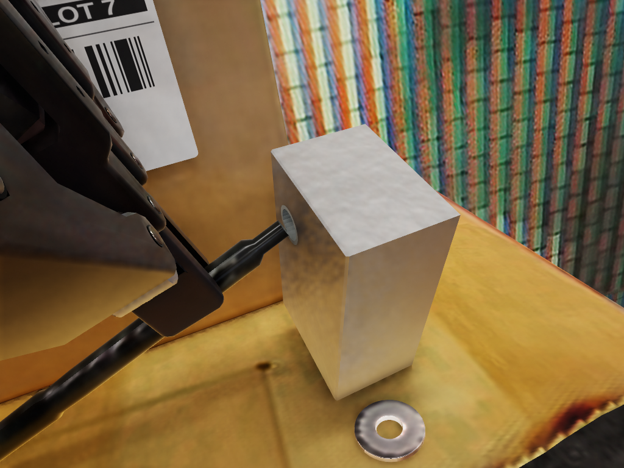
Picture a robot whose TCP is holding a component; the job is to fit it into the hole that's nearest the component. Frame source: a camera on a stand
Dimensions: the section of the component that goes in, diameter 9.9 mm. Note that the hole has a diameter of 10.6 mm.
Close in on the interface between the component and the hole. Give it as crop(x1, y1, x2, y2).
crop(200, 170, 330, 300)
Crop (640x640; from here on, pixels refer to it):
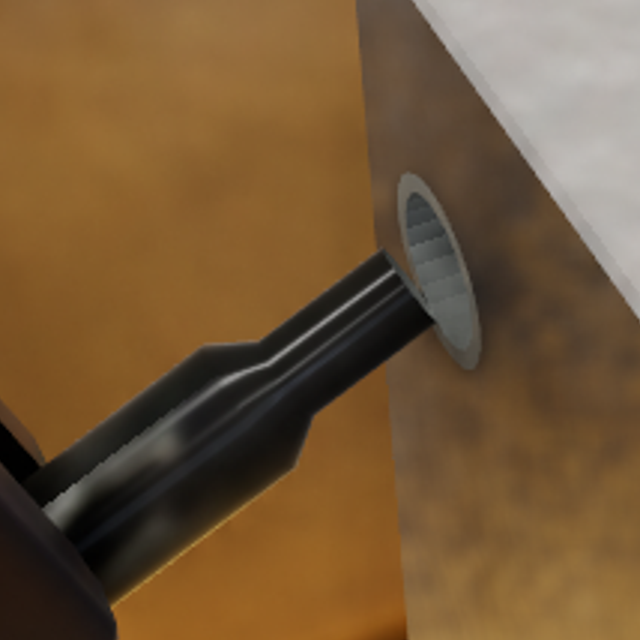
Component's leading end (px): (409, 284)
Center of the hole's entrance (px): (437, 271)
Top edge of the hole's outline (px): (411, 192)
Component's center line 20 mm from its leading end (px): (164, 471)
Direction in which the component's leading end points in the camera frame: [0.80, -0.60, -0.04]
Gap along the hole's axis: 2 mm
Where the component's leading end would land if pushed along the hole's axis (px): (438, 275)
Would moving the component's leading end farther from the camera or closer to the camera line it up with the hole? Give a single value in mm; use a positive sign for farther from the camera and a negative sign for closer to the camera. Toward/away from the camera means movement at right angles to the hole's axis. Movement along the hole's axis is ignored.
0
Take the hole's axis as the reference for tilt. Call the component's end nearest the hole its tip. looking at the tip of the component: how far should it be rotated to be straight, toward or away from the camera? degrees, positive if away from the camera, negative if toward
+19.0°
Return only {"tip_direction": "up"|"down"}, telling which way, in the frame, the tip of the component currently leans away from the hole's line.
{"tip_direction": "up"}
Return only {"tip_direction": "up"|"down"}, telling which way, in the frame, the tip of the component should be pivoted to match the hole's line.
{"tip_direction": "down"}
